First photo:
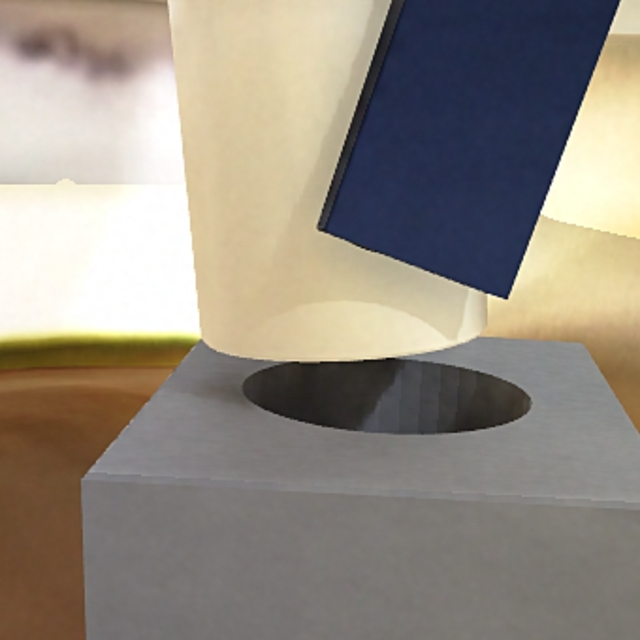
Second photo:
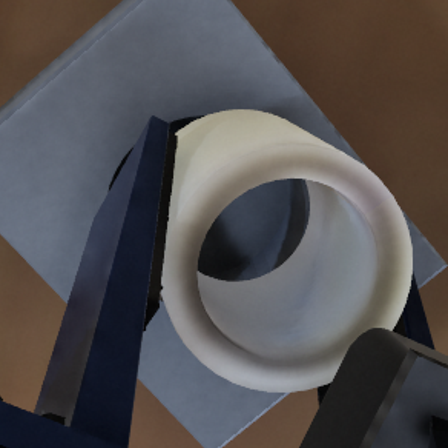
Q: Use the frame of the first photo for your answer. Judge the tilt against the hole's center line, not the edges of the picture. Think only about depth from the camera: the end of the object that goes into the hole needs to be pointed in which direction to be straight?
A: Away from the camera
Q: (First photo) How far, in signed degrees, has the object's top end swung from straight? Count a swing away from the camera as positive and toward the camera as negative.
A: +2°
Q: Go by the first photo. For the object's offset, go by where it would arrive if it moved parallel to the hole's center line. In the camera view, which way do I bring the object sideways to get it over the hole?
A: To the right
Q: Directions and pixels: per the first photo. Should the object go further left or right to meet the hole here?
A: right
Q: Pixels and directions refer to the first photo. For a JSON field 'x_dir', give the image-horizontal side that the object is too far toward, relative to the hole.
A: left
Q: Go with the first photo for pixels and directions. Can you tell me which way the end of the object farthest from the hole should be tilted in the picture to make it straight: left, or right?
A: Right
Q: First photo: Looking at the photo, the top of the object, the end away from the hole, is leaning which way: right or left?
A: left
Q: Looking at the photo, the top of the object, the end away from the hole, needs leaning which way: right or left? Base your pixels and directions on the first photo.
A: right
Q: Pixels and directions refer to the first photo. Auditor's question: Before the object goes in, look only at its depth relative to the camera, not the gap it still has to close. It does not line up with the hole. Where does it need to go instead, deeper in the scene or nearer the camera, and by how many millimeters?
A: Nearer the camera, 2 mm
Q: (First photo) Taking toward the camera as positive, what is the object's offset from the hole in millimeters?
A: -2 mm
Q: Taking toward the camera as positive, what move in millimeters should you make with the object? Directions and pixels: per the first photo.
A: 2 mm
